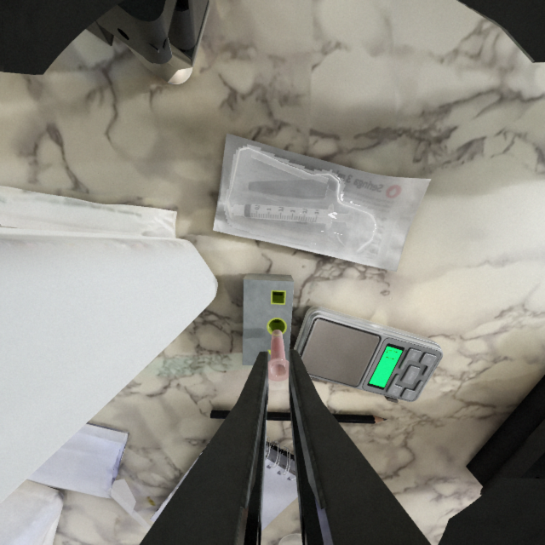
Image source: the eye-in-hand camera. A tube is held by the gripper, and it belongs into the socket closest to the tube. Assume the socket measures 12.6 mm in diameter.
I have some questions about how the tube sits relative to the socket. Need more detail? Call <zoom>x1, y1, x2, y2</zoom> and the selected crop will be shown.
<zoom>220, 280, 320, 380</zoom>
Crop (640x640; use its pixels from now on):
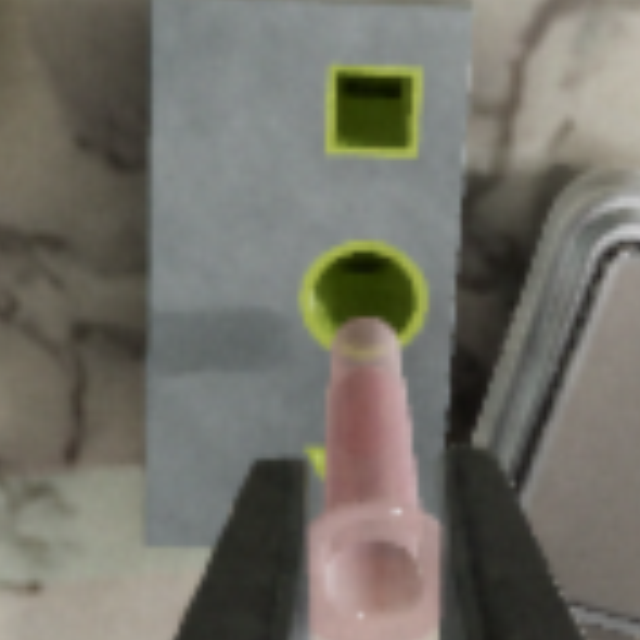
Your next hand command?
Swing the tube's rear end 4° to the near side, pivoting on its leading end. Move the tube 3.3 mm to the near side. Then guide it straight in.
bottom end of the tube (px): [364, 347]
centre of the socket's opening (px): [363, 300]
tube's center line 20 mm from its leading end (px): [369, 474]
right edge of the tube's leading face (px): [398, 346]
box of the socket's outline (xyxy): [311, 251, 415, 348]
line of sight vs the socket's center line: 29°
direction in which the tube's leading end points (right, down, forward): [0.00, -0.25, 0.97]
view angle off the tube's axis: 35°
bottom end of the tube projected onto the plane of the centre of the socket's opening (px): [364, 325]
